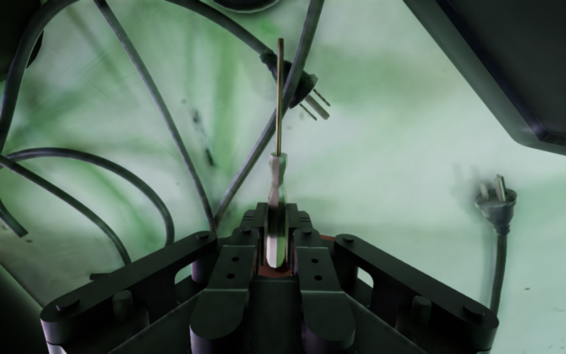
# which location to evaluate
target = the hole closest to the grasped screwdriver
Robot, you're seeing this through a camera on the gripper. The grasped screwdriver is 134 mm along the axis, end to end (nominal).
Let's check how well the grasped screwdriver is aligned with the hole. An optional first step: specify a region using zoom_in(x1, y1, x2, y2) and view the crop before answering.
zoom_in(220, 180, 320, 280)
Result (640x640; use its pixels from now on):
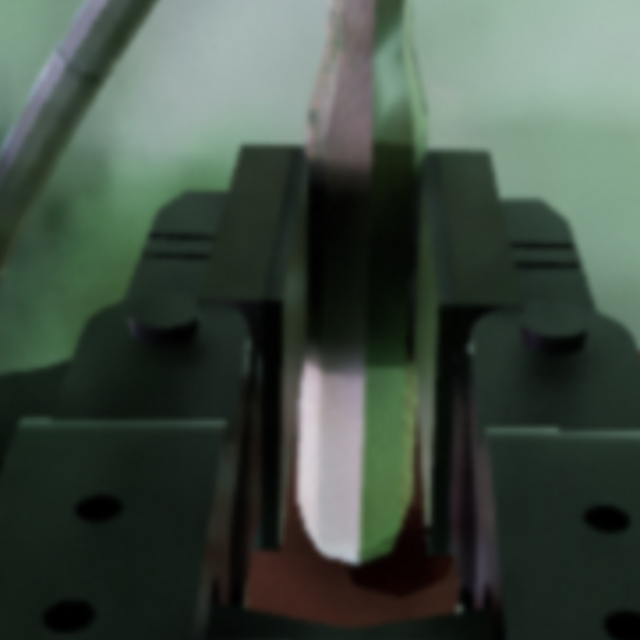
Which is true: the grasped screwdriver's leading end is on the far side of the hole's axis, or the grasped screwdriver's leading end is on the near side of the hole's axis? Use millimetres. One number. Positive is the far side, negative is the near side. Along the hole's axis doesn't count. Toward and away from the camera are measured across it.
-0.2
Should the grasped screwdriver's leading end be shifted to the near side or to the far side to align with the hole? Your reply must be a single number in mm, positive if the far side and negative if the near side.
0.2
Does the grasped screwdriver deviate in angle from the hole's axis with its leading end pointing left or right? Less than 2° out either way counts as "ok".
ok
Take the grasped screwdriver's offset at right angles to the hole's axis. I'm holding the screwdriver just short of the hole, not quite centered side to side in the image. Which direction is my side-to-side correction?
Rightward.
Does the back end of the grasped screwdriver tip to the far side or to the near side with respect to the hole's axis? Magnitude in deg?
far side, 2°
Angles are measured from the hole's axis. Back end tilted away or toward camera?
away
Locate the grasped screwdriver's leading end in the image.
(354, 528)
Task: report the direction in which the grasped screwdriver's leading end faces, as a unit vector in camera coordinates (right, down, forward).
[-0.03, 0.93, 0.36]
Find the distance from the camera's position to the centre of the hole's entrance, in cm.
18.2 cm
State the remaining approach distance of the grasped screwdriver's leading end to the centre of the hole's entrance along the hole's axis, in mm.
3.0 mm
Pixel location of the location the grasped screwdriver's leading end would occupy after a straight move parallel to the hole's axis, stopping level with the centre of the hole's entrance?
(354, 550)
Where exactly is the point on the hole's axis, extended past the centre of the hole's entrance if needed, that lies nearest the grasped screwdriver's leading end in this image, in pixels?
(395, 526)
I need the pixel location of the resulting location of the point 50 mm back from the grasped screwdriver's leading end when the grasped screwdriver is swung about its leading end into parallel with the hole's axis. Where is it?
(349, 108)
